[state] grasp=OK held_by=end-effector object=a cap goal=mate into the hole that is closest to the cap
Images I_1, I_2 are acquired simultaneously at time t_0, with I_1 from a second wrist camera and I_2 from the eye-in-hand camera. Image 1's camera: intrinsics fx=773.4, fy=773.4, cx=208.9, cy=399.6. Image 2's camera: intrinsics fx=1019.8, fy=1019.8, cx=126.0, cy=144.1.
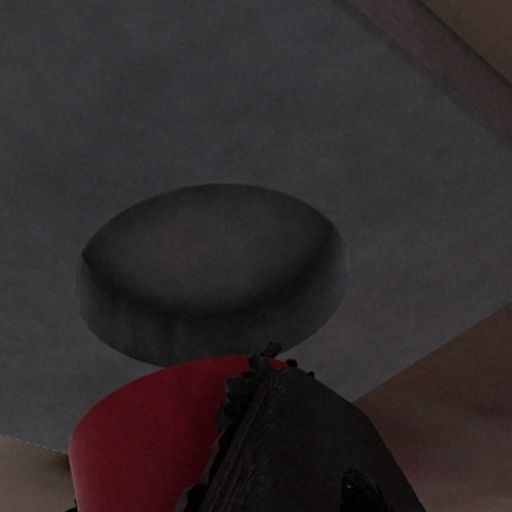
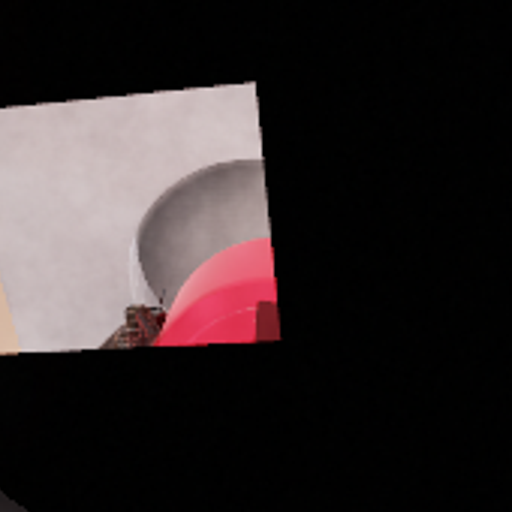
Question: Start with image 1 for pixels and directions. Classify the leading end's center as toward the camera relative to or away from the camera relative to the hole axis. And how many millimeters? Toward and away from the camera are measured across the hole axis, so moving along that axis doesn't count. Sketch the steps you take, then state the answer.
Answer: Image 1: leading end at x=195, y=427, hole at x=212, y=290
Image 2: leading end at x=283, y=350, hole at x=251, y=275
Let g be the gap along the axis, d the offset away from image 1's camera, and s the offset to the right in image 1
s ≈ -3.9 mm
In image 1 it looks 16.6 mm out along the axis: 0.76 g + 0.65 d + 0.02 s = 16.6
In image 2 it looks 10.0 mm out along the axis: 0.44 g - 0.7 d - 0.56 s = 10.0
Solving: g = 20.5 mm, d = 1.7 mm
=> away, 1.7 mm
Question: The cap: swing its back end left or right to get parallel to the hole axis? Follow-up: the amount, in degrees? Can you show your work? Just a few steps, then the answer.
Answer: Leading end at x=195, y=427
10 mm back along its center line: x=214, y=499
If it were straight, that would be at x=201, y=499
The difference has a component of 13.2 px right
At about 8.43 px/mm, that's 13.2 / 8.43 = 1.6 mm
Its back end leans asin(1.6 / 10) = 9° that way, so its leading end points left
=> left, 9°
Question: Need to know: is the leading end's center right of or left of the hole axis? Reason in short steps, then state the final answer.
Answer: Leading end at x=195, y=427, hole at x=212, y=290
Gap along the axis ≈ 20.5 mm
Pushed straight in, it lands at x=185, y=301
Its miss has a component of 28.0 px left
Scale that way ≈ 7.21 px/mm
Offset = 28.0 / 7.21 = 3.9 mm
=> left
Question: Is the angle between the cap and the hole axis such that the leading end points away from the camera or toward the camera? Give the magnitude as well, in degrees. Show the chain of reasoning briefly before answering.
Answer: If it were straight, the cap would be seen about 59° from end-on
It's seen about 63° from end-on
Its back end leans 63 - 59 = 4° away from the camera, so its leading end points toward the camera
=> toward, 4°
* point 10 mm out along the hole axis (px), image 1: x=218, y=349
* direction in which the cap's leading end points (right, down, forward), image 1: [-0.24, -0.84, 0.48]
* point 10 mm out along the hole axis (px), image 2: x=251, y=306
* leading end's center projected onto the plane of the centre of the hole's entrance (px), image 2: x=278, y=281
